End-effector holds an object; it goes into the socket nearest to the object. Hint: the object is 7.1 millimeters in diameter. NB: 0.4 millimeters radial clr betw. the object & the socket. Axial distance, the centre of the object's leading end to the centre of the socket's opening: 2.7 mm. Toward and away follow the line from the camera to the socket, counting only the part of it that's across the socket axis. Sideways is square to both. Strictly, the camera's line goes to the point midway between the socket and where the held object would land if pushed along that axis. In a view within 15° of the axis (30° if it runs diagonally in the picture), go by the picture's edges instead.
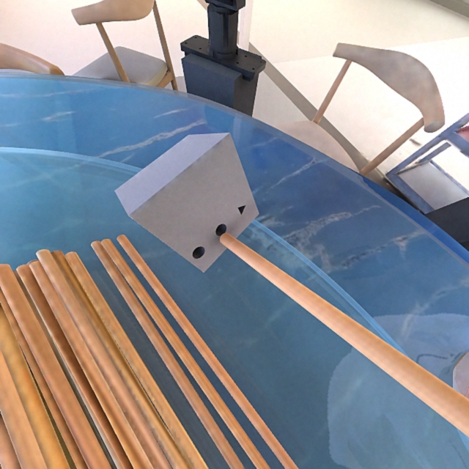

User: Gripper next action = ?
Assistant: Shift the object 2.8 mm toward the top of the picture and 3.1 mm toward the viewer. Then guide it straight in.
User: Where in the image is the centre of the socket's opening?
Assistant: [221, 229]
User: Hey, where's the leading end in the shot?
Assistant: [224, 237]
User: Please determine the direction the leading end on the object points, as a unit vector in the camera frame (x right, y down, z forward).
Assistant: [-0.64, -0.42, 0.64]
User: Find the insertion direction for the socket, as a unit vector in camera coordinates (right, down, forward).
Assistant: [-0.64, -0.41, 0.65]
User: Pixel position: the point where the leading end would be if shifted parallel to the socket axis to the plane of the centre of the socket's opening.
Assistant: [221, 235]
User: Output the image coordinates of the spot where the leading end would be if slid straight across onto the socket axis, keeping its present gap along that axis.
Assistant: [223, 231]
